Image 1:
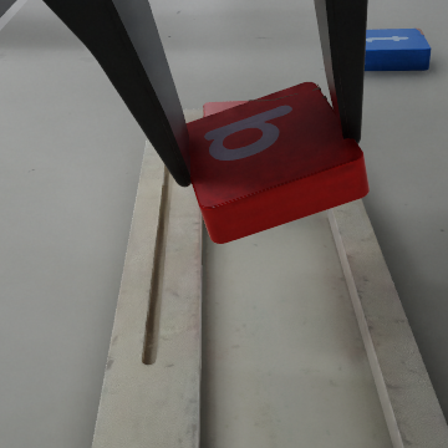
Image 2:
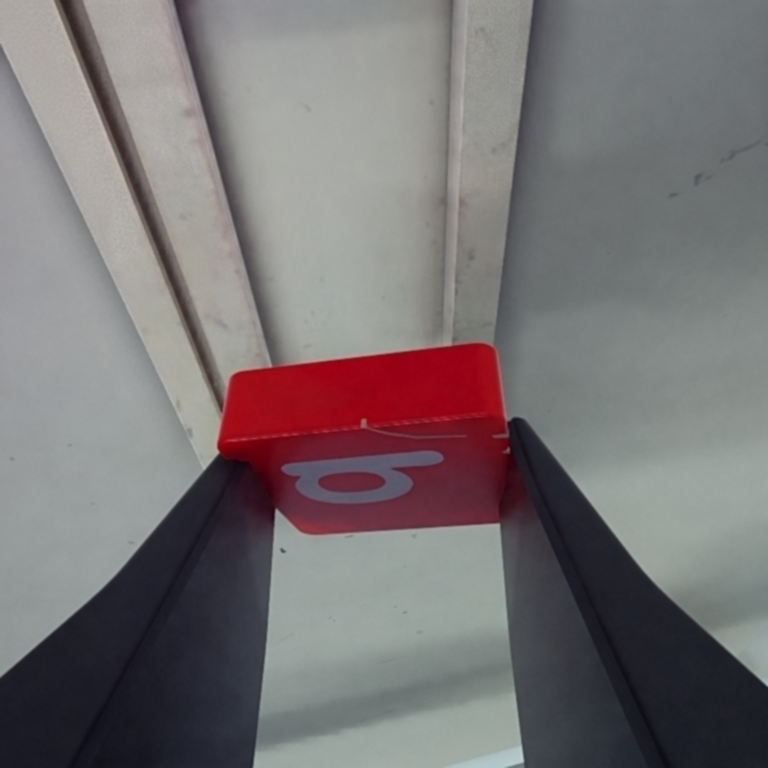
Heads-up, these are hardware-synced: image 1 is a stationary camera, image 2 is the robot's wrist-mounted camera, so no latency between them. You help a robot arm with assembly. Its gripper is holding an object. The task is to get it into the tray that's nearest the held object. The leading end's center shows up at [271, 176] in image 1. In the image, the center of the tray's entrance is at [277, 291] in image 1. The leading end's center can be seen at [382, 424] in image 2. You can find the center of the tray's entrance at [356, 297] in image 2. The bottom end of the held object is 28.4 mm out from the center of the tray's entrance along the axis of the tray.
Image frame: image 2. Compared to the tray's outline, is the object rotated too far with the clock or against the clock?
against
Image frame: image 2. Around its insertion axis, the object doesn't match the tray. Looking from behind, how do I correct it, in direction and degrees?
Clockwise by 10°
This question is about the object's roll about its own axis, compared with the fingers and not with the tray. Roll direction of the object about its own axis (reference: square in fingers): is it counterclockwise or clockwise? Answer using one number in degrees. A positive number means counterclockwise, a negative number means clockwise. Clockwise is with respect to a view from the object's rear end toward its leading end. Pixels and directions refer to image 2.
+9
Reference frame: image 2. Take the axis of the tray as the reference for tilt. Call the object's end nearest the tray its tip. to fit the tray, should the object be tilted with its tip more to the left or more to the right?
left
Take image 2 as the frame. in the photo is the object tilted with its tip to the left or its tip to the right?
right
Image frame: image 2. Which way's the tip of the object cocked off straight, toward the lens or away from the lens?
Toward
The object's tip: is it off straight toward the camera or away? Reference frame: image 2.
Toward, by 9°.
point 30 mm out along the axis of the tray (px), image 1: [280, 168]
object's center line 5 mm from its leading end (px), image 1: [265, 157]
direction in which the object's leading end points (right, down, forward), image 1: [0.30, 0.74, 0.60]
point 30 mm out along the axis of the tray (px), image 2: [398, 431]
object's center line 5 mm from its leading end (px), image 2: [382, 458]
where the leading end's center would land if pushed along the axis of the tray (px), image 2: [346, 298]
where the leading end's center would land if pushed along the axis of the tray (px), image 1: [269, 291]
